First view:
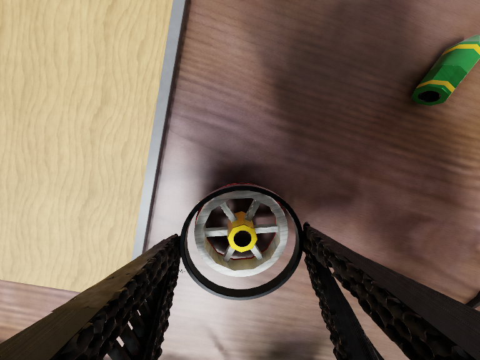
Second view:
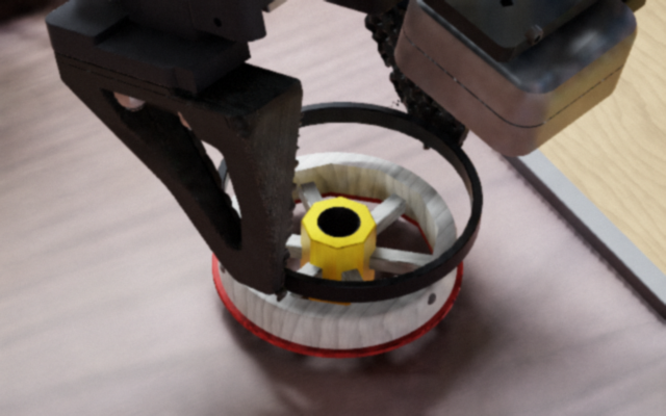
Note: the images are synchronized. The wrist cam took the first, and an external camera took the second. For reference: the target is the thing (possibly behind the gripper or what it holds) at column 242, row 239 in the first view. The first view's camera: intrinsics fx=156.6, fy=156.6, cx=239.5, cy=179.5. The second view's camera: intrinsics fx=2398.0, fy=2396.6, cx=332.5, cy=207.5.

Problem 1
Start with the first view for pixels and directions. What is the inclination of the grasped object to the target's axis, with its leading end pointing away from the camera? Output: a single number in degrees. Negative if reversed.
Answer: 1

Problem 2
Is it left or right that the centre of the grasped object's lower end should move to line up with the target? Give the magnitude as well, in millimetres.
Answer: right, 0.5 mm

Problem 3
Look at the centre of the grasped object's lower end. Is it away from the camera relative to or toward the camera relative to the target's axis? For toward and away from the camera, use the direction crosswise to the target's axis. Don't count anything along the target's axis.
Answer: toward

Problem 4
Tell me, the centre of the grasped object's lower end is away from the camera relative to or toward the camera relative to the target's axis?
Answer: toward

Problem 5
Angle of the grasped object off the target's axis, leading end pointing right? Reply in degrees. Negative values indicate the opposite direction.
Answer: 1
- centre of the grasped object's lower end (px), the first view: x=242, y=241
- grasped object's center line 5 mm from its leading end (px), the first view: x=242, y=245
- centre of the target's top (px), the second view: x=338, y=221
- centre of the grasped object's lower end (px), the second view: x=347, y=206
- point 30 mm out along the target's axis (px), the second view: x=340, y=140
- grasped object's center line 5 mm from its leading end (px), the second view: x=348, y=193
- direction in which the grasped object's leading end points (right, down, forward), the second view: [-0.04, 0.72, 0.70]
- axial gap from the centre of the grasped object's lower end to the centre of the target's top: 6.9 mm
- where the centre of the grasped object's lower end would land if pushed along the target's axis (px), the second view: x=347, y=224
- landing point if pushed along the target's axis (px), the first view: x=241, y=235
